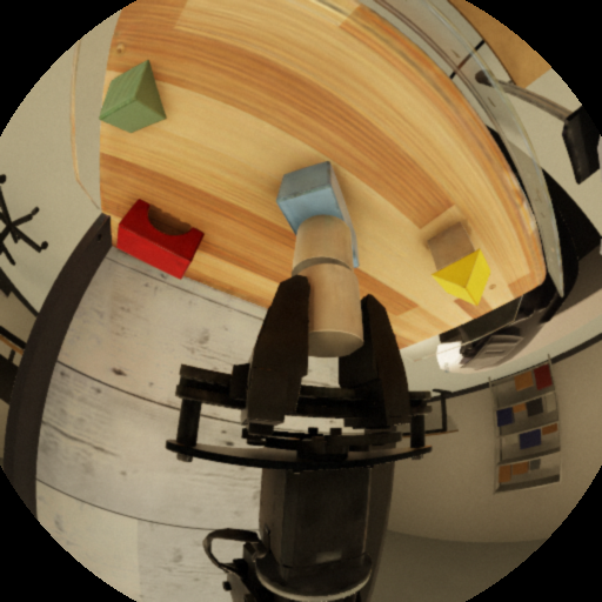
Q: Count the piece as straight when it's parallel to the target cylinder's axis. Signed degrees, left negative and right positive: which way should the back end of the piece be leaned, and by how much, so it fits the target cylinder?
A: -2°
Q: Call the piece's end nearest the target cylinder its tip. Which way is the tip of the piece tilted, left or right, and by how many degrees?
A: Left, 2 degrees
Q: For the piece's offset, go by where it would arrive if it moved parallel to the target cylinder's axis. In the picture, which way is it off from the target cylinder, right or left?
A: right
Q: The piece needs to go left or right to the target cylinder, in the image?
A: Left
